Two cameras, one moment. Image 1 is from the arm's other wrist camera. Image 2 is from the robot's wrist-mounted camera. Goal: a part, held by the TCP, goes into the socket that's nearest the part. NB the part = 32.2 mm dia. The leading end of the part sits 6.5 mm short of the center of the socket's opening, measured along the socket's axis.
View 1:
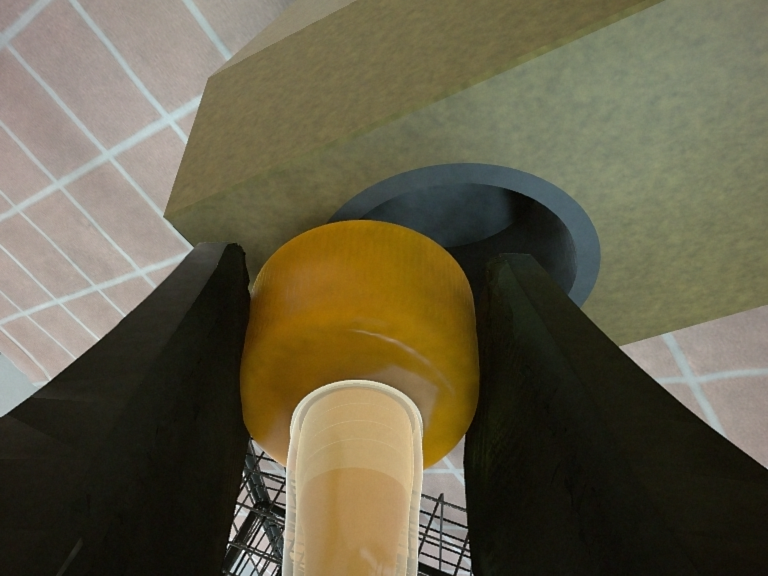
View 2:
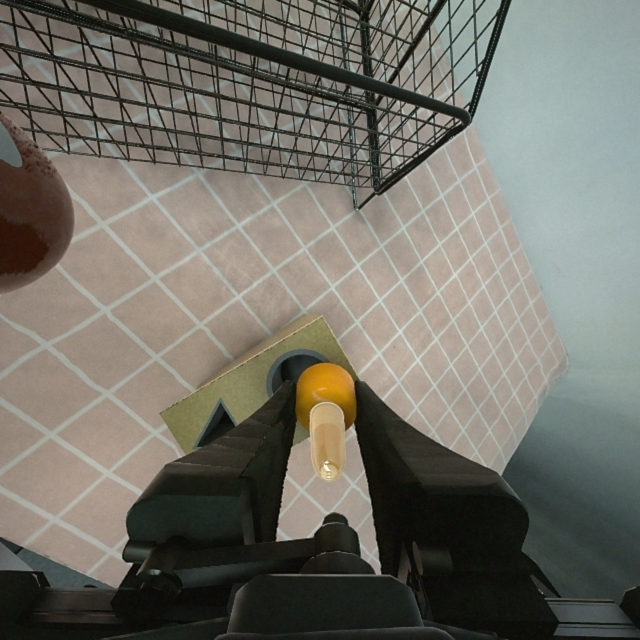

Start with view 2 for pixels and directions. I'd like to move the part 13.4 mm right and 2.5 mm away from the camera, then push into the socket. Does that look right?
No. That move goes the wrong way. Swing the part's tail end 3.0° left and 12.2° toward the camera, pivoting on its leading end. Move the part 13.4 mm left and 2.5 mm away from the camera. Then slide it straight in.
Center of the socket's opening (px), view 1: (453, 279)
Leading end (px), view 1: (362, 312)
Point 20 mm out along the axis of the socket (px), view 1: (463, 389)
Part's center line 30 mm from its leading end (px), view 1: (352, 477)
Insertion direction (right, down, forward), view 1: [0.00, -0.74, 0.67]
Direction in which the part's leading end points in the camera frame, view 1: [0.01, -0.58, 0.82]
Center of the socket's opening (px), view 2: (302, 385)
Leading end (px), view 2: (325, 388)
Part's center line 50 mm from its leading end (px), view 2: (330, 475)
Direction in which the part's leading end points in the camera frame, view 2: [-0.01, -0.27, 0.96]
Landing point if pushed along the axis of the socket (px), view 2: (325, 384)
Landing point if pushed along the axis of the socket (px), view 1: (363, 279)
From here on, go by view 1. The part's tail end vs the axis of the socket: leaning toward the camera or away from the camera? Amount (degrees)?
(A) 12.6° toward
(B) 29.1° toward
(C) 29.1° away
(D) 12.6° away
A
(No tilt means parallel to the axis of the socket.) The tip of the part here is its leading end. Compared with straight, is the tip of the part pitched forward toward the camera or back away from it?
The tip is pitched back away from the camera.
